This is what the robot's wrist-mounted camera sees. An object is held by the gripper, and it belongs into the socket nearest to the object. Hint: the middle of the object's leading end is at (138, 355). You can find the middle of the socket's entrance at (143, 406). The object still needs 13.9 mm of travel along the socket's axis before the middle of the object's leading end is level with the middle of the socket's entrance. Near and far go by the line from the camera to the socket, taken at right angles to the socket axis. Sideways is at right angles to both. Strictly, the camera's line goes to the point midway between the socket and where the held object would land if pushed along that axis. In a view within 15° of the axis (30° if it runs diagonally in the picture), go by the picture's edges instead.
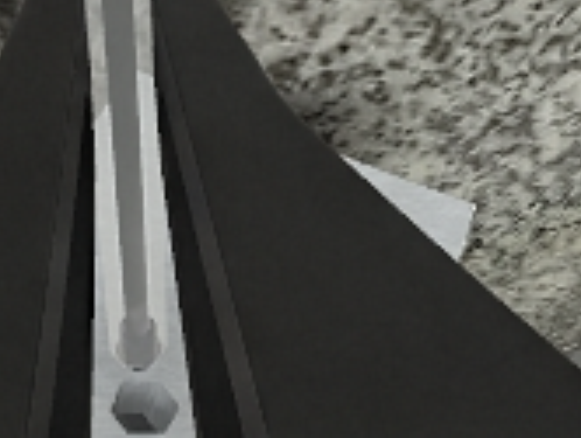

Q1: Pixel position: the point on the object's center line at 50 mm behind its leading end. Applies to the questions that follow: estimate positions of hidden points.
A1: (126, 138)
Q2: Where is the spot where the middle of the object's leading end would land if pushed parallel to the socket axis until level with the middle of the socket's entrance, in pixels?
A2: (123, 390)
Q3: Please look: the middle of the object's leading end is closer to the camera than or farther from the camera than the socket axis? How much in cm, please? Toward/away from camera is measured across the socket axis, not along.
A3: farther, 0.16 cm
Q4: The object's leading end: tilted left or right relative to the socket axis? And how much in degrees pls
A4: right, 13°
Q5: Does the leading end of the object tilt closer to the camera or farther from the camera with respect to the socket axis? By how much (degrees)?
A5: closer, 1°
